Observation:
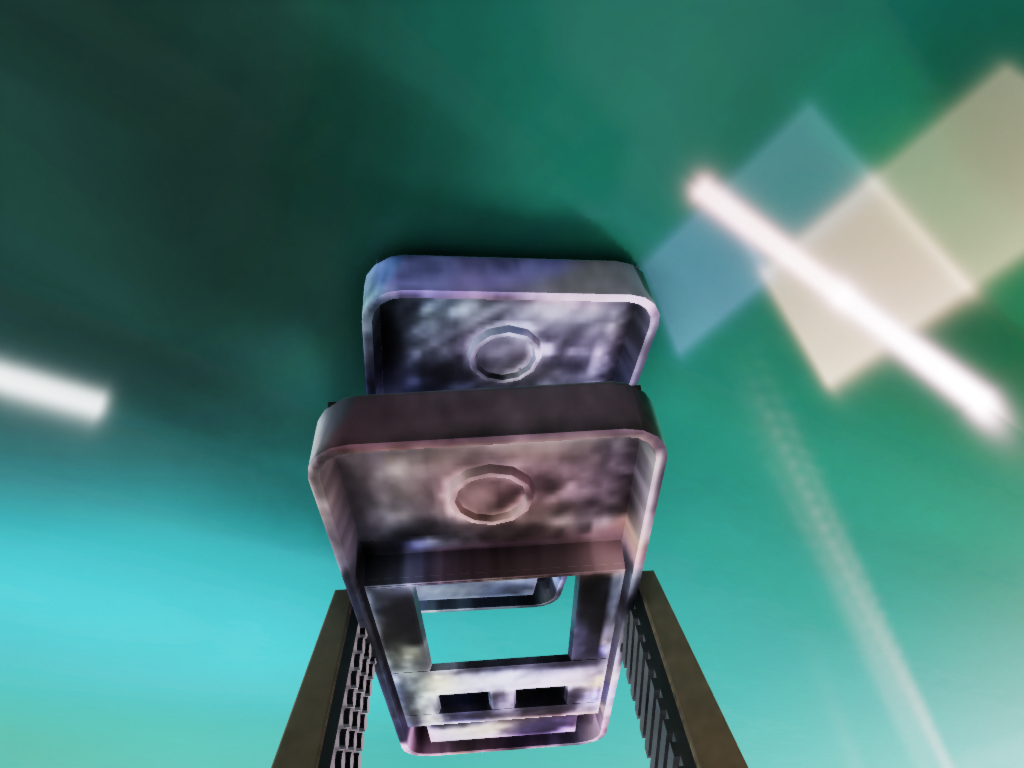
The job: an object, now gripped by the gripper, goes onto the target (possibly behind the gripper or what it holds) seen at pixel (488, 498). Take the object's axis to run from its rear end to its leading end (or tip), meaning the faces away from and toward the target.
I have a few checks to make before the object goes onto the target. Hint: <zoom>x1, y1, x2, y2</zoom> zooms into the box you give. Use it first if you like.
<zoom>110, 138, 740, 768</zoom>
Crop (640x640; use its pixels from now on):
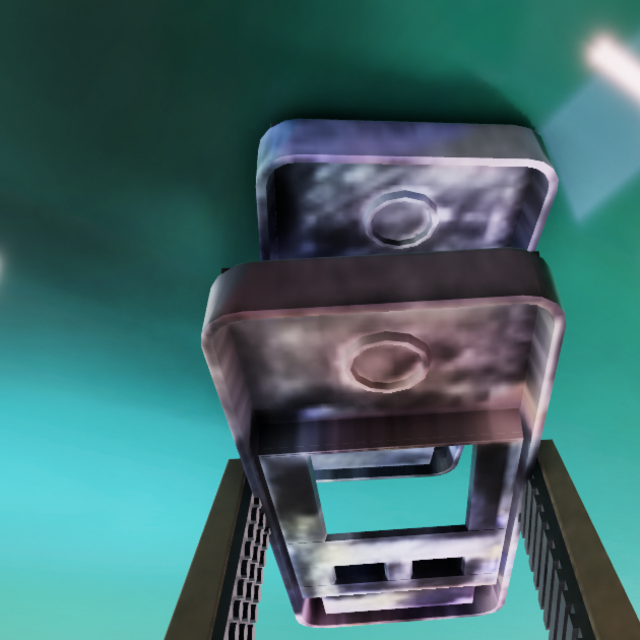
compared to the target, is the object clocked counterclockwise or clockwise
counterclockwise
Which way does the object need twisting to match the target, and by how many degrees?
Clockwise, 6.9°
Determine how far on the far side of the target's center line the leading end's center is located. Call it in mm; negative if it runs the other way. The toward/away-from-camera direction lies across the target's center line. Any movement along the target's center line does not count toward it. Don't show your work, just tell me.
3
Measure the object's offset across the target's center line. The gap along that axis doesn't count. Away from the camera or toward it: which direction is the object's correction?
Toward the camera.
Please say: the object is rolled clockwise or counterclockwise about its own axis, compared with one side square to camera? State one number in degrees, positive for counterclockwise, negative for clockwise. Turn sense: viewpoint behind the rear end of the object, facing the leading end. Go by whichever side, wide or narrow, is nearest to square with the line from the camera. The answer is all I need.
0.0
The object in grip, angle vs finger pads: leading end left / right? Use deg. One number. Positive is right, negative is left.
-0.1
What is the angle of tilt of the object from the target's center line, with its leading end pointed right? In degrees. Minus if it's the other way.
2.2
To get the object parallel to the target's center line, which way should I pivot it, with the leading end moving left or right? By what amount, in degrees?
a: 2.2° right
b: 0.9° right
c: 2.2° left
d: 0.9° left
c
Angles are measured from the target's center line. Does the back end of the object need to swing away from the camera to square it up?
Yes
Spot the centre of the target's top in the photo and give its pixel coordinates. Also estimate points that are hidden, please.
(384, 366)
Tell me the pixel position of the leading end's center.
(392, 461)
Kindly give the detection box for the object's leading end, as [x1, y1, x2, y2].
[205, 240, 553, 584]
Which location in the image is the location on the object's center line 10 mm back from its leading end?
(395, 503)
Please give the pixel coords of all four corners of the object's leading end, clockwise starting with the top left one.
(205, 259), (553, 240), (494, 570), (303, 584)
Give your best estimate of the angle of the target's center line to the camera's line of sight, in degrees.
57.1°
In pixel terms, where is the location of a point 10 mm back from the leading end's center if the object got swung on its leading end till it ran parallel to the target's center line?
(396, 505)
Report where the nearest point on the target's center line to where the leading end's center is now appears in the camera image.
(393, 455)
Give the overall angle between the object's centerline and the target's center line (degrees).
5.0°
